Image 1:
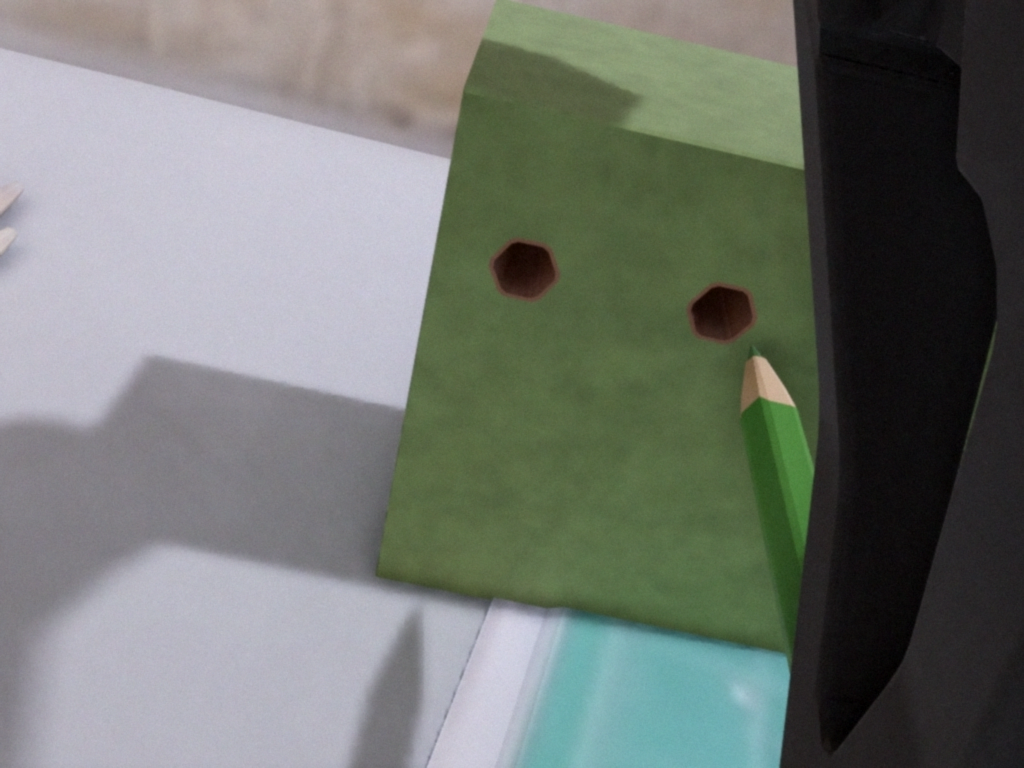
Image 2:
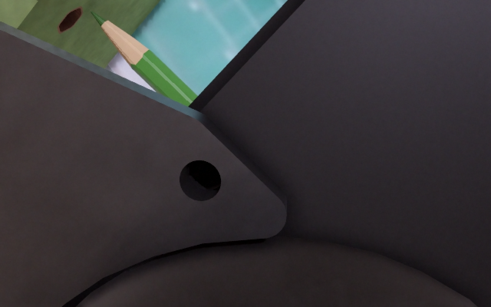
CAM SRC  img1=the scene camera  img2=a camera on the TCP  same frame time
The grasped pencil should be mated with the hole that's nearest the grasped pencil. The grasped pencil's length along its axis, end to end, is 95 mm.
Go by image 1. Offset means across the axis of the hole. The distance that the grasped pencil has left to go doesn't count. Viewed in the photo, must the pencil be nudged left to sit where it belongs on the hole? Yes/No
Yes

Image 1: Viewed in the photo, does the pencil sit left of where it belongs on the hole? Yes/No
No

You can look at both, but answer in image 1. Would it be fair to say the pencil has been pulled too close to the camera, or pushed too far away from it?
pushed

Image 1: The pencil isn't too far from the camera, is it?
Yes, it is.

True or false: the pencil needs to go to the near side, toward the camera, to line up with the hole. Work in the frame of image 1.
True
